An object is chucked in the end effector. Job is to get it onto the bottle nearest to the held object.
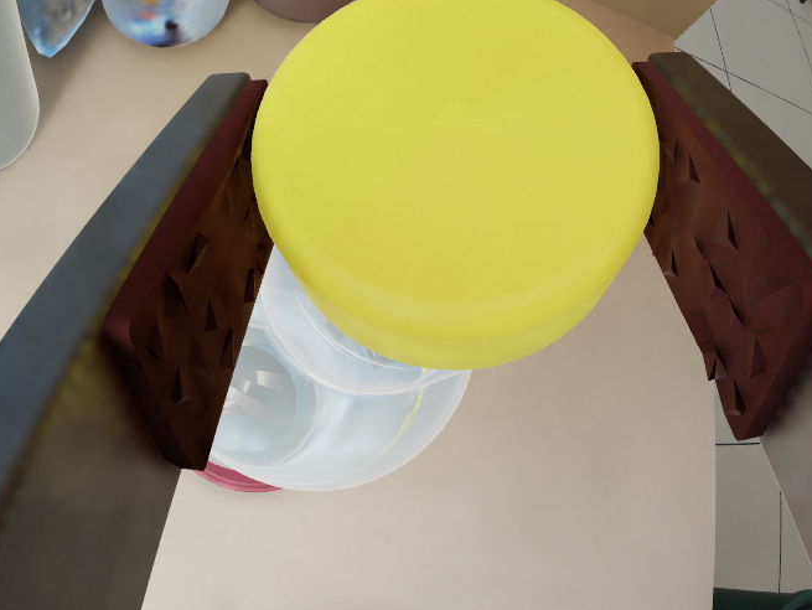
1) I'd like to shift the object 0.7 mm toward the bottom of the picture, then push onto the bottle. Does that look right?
No. Tilt the object's tail end 24° to the right, pivoting on its leading end. Then make that move, and push it straight on.
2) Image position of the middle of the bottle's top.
x=406, y=251
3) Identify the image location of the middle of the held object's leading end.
x=454, y=197
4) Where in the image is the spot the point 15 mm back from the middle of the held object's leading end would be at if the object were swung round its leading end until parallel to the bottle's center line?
x=517, y=135
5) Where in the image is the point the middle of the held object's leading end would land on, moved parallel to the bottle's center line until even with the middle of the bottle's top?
x=404, y=246
